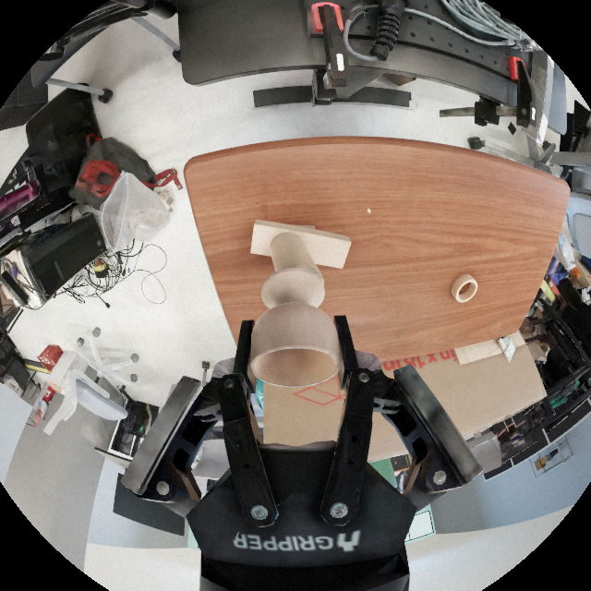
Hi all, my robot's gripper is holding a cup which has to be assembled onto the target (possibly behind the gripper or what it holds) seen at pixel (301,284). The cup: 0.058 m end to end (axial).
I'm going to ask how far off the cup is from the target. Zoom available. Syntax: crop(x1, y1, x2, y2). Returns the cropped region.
crop(240, 250, 390, 400)
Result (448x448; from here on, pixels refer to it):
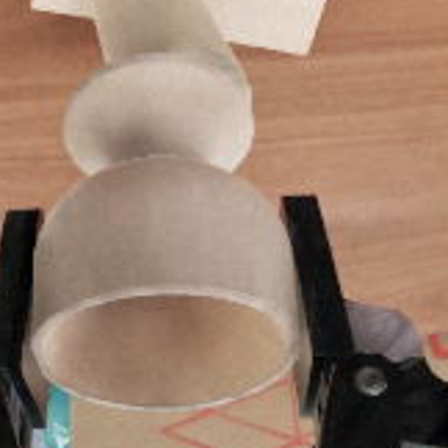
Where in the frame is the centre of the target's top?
(184,103)
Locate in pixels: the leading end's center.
(158,122)
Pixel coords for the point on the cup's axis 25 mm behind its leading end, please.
(160,211)
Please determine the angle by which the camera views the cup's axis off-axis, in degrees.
44.3
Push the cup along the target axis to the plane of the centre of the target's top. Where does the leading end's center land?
(157,98)
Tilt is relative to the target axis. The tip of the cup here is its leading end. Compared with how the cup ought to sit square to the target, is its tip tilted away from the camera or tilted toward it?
Toward it
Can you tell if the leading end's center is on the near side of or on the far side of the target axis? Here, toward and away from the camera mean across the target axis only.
near side
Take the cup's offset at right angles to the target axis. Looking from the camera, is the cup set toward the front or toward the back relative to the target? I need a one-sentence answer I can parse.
It is set toward the front.
